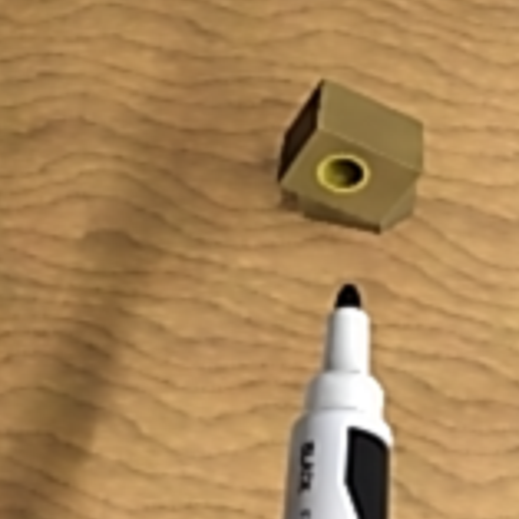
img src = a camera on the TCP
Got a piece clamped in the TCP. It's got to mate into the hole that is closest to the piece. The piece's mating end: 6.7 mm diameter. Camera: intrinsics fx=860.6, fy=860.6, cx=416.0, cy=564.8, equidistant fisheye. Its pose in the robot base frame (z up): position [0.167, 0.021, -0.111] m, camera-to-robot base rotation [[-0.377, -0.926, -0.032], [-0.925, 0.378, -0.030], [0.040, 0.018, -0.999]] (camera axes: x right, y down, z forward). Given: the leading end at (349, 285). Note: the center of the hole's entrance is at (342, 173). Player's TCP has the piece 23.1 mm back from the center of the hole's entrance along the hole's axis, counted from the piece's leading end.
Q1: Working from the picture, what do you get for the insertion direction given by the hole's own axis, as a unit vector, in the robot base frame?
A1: [0.84, -0.36, -0.39]
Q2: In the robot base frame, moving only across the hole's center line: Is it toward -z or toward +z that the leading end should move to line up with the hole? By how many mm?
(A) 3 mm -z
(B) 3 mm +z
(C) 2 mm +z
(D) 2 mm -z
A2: B
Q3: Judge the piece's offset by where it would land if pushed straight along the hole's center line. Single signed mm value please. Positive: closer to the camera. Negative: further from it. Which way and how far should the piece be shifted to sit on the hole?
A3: 4
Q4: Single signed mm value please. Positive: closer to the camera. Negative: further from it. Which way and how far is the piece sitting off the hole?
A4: -4
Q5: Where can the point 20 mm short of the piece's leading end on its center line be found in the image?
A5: (343, 387)
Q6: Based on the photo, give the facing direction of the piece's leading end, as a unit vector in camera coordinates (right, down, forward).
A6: [0.01, -0.93, 0.37]
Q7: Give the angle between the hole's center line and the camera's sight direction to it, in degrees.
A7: 42
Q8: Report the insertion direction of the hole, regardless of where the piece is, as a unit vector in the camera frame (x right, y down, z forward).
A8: [0.00, -0.93, 0.38]
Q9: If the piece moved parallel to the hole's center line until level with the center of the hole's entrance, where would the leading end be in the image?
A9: (356, 189)
